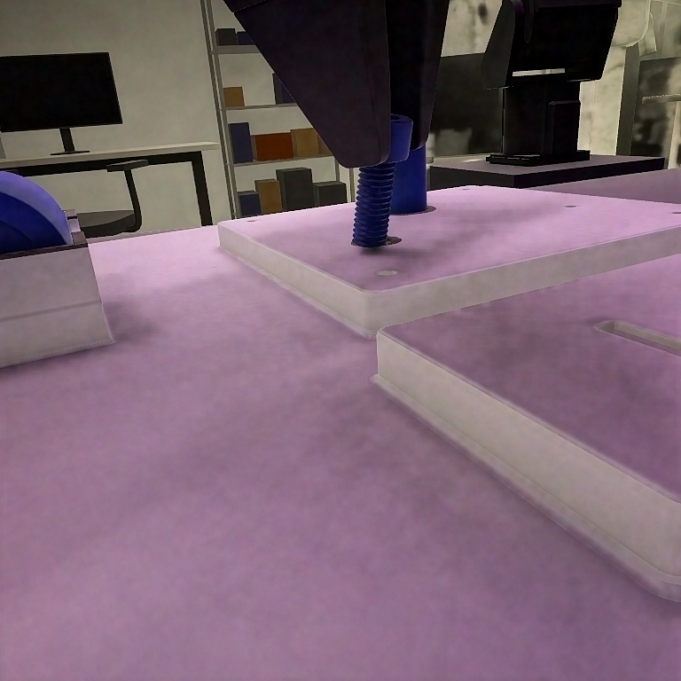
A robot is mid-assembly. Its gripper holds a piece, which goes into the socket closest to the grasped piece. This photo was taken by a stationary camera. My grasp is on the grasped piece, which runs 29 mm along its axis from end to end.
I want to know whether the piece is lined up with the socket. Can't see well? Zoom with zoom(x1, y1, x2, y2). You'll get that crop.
zoom(300, 130, 460, 290)
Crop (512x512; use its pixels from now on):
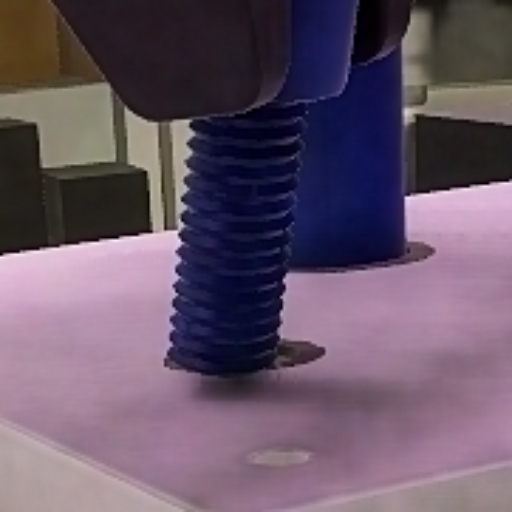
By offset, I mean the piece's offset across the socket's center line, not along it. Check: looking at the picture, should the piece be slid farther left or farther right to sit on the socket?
Farther right
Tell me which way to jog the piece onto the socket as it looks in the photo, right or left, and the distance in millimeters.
Right, 2 millimeters
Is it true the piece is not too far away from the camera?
Yes
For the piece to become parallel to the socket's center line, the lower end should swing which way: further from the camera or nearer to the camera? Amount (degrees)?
9° nearer
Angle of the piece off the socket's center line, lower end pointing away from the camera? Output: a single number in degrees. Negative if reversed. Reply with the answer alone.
9
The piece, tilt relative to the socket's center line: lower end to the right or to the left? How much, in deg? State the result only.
9° left
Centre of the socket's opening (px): (244, 355)
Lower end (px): (221, 359)
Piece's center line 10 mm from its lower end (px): (237, 228)
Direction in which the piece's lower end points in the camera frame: [-0.09, 0.86, 0.51]
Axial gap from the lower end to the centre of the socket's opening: 0.002 m
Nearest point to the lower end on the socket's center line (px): (243, 332)
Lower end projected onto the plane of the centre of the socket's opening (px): (222, 383)
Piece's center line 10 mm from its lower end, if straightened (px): (214, 223)
